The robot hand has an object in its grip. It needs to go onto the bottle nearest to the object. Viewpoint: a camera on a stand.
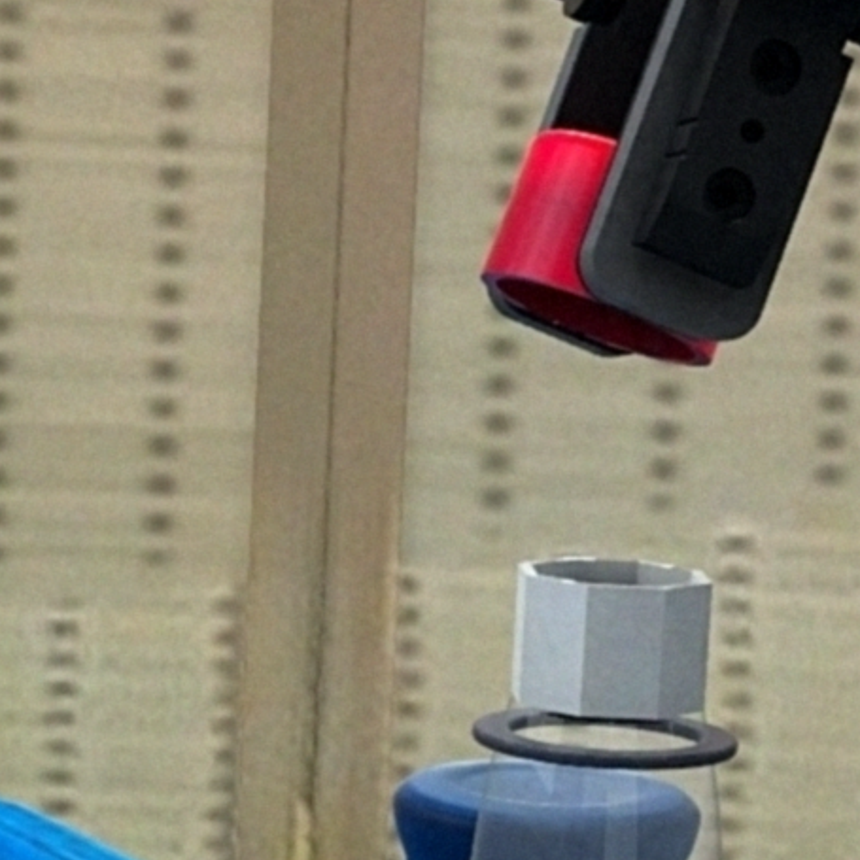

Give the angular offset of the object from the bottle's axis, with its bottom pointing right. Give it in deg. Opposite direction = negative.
-17
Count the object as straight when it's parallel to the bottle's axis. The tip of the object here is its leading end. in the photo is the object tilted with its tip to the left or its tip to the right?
left
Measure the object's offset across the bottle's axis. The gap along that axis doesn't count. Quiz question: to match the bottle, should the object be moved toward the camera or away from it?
Away from it
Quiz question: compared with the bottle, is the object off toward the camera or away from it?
Toward it
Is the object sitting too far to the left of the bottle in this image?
Yes
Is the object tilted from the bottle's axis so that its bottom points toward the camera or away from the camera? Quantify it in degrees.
Toward, 15°
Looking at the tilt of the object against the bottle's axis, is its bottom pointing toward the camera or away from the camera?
Toward
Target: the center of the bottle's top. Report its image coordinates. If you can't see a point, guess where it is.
(615, 572)
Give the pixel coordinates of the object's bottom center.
(595, 319)
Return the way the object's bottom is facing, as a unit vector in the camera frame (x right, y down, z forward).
[-0.35, 0.93, -0.12]
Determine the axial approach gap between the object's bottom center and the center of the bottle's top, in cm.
3.12 cm
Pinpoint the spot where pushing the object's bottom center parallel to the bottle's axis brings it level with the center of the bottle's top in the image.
(580, 575)
